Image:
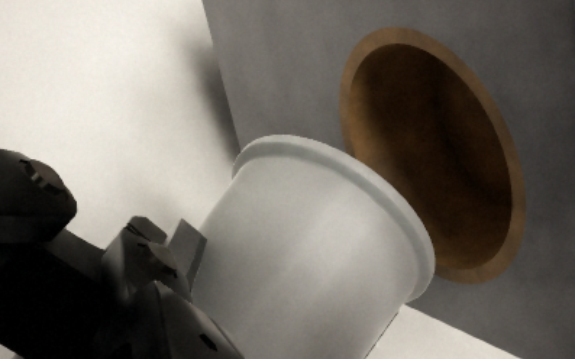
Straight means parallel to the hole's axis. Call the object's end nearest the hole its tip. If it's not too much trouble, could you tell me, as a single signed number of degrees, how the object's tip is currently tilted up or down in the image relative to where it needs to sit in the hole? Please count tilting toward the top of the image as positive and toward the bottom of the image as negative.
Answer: +24°
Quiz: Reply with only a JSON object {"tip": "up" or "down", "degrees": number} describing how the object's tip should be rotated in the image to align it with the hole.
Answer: {"tip": "down", "degrees": 24}
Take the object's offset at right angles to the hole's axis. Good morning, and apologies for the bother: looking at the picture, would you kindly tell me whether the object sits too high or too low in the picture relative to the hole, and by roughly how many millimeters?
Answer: Too low, by 3.3 mm
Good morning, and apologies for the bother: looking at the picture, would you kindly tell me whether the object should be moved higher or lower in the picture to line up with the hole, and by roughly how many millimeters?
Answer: Higher, by 3.3 mm
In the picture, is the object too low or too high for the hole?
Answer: It's too low in the picture.
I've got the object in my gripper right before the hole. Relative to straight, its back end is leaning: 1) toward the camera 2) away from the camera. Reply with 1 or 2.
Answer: 1
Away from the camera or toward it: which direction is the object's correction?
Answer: Toward the camera.
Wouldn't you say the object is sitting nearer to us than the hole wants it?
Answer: No
